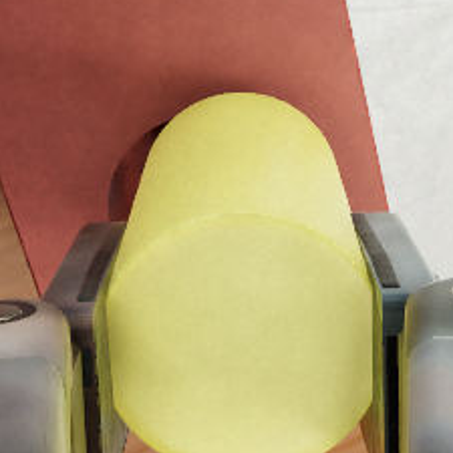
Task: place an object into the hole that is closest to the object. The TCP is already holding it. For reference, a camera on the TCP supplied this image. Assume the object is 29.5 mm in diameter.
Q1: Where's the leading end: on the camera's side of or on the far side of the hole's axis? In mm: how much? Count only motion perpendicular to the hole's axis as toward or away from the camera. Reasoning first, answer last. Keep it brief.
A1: Leading end at (240, 188), hole at (206, 209)
Gap along the axis ≈ 3.9 mm
Pushed straight in, it lands at (240, 179)
Its miss has a component of 31.9 px towards the camera
Scale that way ≈ 6.01 px/mm
Offset = 31.9 / 6.01 = 5.3 mm
Answer: Camera's side, 5.3 mm
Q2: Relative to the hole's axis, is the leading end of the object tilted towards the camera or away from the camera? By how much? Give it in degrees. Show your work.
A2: Leading end at (240, 188)
50 mm back along its center line: (239, 316)
If it were straight, that would be at (236, 348)
The difference has a component of 31.7 px towards the camera
At about 8.03 px/mm, that's 31.7 / 8.03 = 3.9 mm
Its tail end leans asin(3.9 / 50) = 4° that way, so its leading end points away from the camera
Answer: Away, 4°
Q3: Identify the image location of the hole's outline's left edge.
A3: (107, 204)
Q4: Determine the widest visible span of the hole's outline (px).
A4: 198 px
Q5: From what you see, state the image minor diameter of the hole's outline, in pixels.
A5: 183 px
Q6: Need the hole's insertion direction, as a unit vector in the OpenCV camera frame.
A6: [0.06, -0.41, 0.91]
